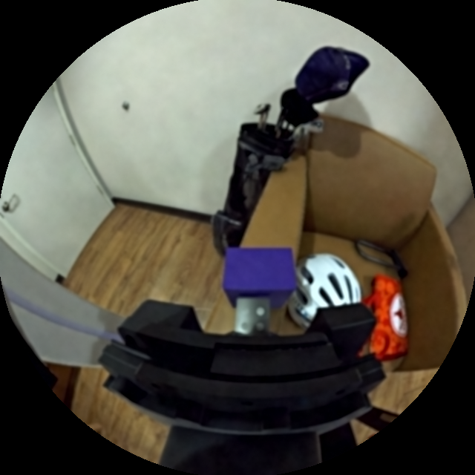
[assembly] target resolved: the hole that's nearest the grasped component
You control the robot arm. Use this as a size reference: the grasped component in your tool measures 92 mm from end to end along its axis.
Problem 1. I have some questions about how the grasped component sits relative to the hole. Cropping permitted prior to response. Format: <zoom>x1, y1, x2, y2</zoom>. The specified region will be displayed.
<zoom>200, 260, 300, 360</zoom>
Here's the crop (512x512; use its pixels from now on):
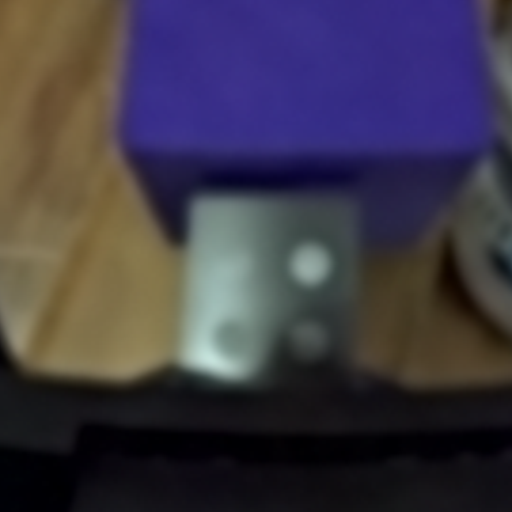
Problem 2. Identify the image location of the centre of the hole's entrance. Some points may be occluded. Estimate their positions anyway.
[279, 177]
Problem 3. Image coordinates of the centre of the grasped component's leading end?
[274, 199]
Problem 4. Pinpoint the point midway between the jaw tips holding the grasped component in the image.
[260, 383]
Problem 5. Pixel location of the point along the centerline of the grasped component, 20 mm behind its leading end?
[271, 298]
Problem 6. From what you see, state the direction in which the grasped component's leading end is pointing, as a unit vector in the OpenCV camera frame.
[0.06, -0.80, 0.59]
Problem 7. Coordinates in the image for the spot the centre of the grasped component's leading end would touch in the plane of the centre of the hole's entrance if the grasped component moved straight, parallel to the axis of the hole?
[275, 171]
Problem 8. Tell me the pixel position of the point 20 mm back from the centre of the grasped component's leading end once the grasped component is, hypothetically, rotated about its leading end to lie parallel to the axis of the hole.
[271, 298]
